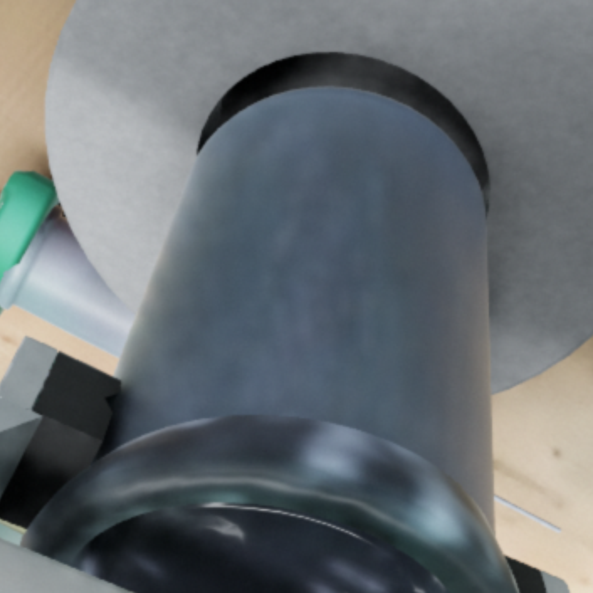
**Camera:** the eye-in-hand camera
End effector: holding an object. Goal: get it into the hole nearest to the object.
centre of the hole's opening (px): (339, 189)
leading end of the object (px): (334, 212)
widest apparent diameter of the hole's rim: 298 px
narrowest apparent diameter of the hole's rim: 248 px
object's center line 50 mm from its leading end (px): (305, 388)
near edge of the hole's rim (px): (378, 59)
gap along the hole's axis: 6 mm
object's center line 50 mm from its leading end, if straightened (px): (283, 381)
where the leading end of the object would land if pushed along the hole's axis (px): (339, 196)
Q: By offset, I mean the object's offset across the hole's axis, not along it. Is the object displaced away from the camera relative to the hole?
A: Yes
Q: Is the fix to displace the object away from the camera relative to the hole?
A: No
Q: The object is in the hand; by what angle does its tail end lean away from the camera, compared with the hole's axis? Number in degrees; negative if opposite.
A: 0.3
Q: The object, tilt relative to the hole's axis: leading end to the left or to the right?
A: left
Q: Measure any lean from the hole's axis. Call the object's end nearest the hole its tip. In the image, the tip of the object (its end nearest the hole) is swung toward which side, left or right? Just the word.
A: left
